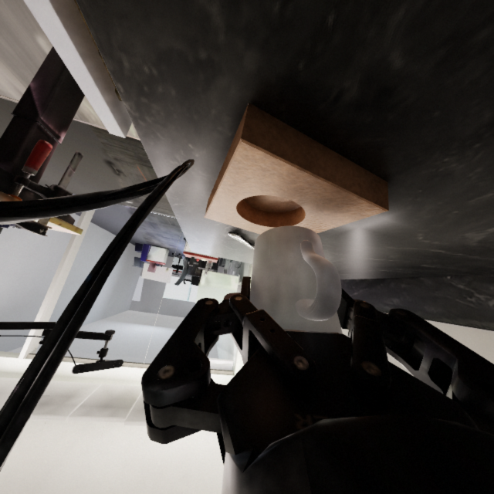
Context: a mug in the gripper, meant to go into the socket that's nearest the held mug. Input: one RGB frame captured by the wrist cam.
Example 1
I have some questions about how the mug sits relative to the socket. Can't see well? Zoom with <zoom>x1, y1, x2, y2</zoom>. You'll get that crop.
<zoom>210, 160, 400, 350</zoom>
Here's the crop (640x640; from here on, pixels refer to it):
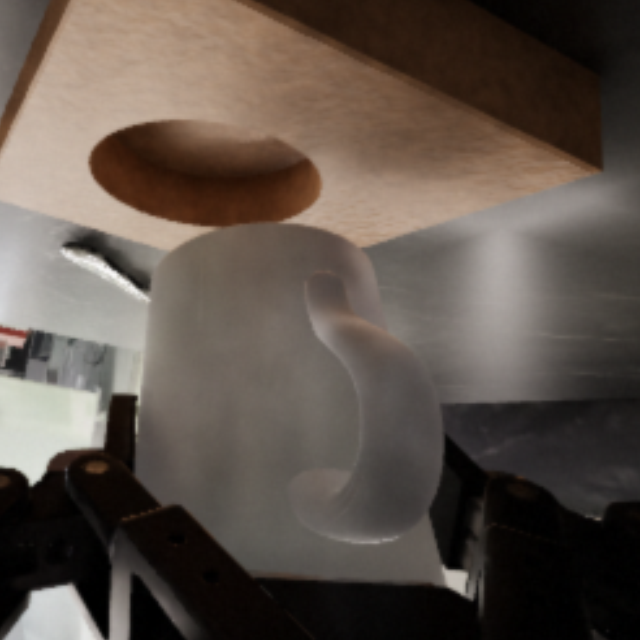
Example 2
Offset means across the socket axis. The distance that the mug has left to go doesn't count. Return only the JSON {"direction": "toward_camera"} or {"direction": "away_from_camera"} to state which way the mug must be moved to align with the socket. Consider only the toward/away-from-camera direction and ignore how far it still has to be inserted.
{"direction": "toward_camera"}
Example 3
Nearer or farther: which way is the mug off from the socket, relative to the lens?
Farther
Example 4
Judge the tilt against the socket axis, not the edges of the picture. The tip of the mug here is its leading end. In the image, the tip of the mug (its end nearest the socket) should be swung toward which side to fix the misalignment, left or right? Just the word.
right
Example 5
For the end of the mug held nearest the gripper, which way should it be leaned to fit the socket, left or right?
left
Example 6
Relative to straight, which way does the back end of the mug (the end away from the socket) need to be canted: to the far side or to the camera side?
Far side
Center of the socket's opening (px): (201, 183)
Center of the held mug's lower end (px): (257, 281)
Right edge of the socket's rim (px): (319, 195)
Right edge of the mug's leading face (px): (367, 283)
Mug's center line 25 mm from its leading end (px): (262, 359)
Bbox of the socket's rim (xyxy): [89, 119, 322, 227]
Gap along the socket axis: 28 mm
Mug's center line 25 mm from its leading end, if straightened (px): (248, 363)
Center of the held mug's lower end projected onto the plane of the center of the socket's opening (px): (267, 196)
